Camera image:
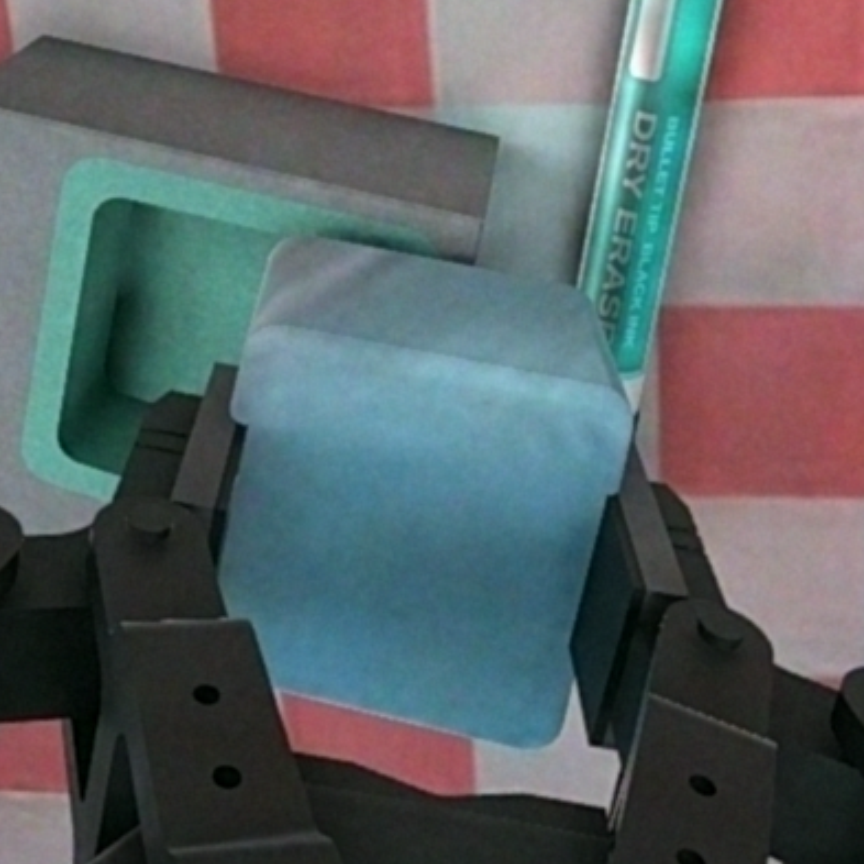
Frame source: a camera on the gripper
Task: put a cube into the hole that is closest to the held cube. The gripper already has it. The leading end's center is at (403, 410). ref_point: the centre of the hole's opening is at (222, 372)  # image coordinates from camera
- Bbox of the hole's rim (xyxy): [52, 189, 408, 545]
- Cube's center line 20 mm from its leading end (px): (403, 475)
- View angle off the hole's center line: 32°
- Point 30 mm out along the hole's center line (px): (169, 473)
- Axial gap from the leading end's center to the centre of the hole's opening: 7 mm
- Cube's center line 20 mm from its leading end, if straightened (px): (385, 482)
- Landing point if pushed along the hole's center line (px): (409, 387)
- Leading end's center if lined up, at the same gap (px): (210, 394)

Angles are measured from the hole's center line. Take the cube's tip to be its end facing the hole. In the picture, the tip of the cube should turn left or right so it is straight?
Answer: right

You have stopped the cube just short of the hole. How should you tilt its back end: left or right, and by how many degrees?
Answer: Left, 6°

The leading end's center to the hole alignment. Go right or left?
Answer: Left

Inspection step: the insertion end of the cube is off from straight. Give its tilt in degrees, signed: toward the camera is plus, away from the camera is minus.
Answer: -6°
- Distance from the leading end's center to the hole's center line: 31 mm
